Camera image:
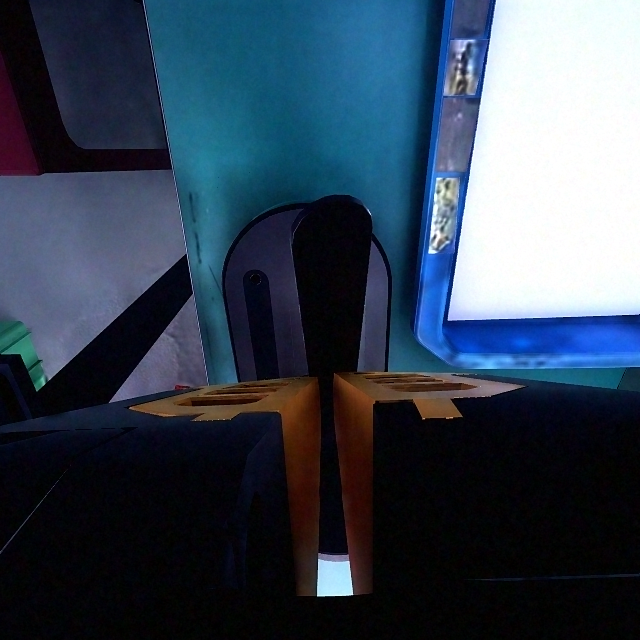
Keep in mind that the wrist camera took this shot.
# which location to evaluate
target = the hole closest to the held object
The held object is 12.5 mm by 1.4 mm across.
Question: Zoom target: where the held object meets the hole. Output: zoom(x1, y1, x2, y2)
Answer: zoom(260, 370, 380, 490)
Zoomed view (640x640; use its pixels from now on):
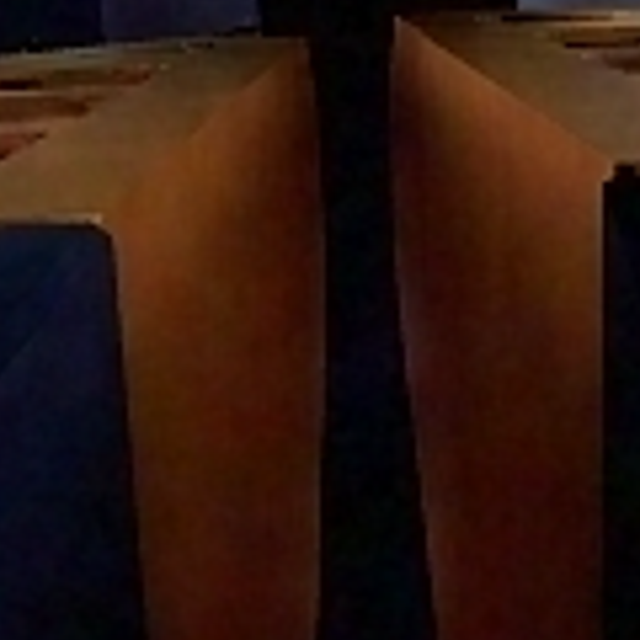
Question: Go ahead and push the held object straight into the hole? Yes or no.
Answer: No. Tilt the held object's tail end 5 deg away from the viewer, pivoting on its leading end. Roll it 14 deg clockwise, as seen from its tail end. Shift the held object 4.9 mm toward the viewer. Then guide it straight in.
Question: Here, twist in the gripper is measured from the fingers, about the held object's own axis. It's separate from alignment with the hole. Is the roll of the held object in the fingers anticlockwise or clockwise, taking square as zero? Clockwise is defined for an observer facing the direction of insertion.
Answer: anticlockwise
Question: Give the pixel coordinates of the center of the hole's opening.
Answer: (403, 503)
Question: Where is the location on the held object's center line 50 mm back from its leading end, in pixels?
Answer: (391, 120)
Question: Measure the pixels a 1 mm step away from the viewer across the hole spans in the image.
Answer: 13.4
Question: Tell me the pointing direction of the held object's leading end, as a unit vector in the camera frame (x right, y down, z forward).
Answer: [0.03, 0.56, 0.83]
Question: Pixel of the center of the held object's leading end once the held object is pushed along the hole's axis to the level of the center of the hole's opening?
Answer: (396, 438)
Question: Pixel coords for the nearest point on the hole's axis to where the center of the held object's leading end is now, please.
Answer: (402, 454)
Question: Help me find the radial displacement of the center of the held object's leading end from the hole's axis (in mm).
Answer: 4.9 mm
